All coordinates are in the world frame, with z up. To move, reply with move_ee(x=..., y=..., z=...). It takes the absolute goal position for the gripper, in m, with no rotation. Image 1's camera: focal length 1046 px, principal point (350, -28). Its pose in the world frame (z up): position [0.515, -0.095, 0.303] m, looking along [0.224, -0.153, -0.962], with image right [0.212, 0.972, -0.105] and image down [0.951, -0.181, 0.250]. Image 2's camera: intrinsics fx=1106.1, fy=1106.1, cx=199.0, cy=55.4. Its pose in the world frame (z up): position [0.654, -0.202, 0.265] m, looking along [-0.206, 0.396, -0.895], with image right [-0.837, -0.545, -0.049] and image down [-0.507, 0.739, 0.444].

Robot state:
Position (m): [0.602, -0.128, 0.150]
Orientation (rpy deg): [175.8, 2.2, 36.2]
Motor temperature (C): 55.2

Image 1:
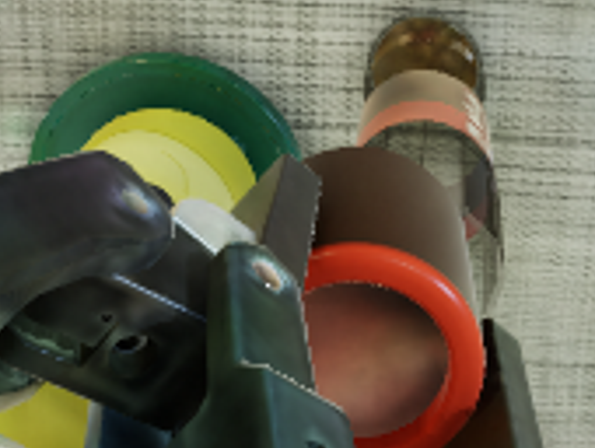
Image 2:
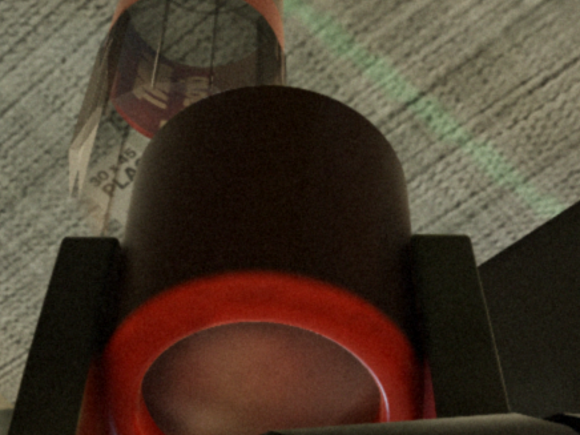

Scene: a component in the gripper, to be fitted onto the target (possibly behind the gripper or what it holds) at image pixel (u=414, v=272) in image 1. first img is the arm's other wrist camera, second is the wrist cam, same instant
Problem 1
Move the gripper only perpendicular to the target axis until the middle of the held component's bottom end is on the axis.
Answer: move_ee(x=0.612, y=-0.120, z=0.150)
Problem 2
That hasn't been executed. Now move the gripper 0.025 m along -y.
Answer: move_ee(x=0.602, y=-0.153, z=0.150)
